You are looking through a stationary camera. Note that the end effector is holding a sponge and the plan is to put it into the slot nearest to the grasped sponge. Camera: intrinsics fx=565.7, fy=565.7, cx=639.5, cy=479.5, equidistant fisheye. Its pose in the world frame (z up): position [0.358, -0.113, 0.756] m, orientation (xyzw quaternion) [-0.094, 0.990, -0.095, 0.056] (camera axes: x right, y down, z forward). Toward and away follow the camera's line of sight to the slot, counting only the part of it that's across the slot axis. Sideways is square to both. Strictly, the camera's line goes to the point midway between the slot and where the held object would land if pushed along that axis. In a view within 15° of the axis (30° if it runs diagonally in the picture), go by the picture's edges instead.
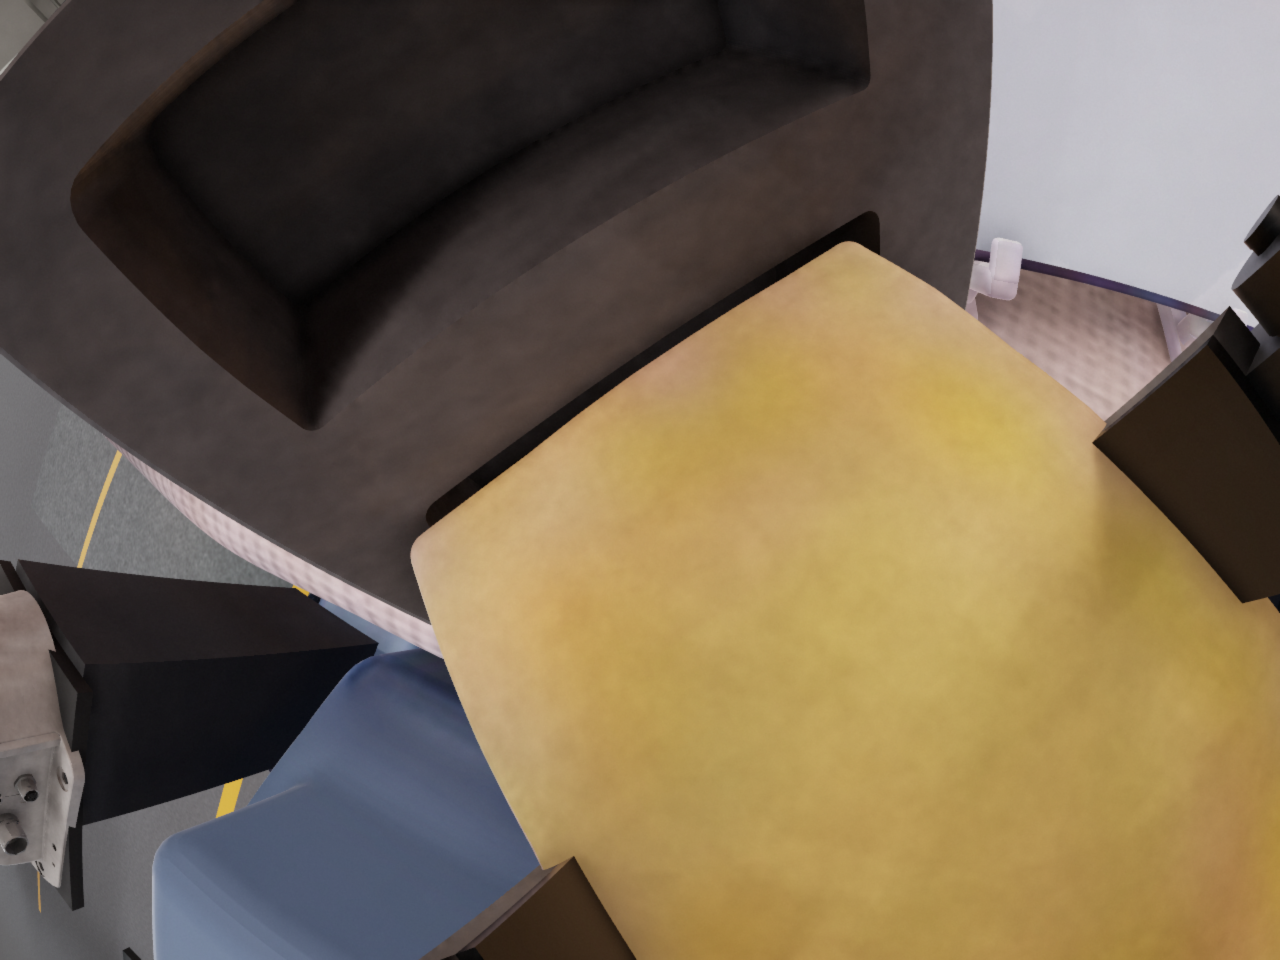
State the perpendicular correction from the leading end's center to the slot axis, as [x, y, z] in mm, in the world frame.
[-4.9, -3.4, -3.1]
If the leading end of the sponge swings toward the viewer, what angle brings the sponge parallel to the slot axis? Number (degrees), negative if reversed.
1
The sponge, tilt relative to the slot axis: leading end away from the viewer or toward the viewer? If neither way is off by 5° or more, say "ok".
ok
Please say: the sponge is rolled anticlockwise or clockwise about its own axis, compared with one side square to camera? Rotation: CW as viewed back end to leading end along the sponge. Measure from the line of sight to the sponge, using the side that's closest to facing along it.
Clockwise
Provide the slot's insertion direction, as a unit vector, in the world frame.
[0.68, -0.64, -0.37]
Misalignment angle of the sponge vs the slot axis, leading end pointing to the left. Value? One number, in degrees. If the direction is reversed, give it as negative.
0
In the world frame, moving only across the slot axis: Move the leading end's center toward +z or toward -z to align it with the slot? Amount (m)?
-z, 0.003 m
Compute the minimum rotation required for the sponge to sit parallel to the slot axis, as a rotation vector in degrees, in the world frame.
[0, -1, 0]
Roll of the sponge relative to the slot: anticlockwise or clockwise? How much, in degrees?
Anticlockwise, 1°
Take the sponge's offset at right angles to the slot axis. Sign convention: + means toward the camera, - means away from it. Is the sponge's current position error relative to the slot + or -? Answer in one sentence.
The error is +.
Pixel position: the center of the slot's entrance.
[696, 416]
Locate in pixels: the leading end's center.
[663, 433]
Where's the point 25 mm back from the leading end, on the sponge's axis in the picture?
[776, 569]
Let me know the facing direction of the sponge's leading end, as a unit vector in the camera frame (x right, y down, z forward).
[-0.49, -0.66, 0.57]
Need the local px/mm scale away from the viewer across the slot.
4.0
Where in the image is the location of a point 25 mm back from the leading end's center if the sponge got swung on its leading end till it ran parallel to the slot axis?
[777, 569]
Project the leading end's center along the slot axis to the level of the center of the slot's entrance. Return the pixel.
[657, 426]
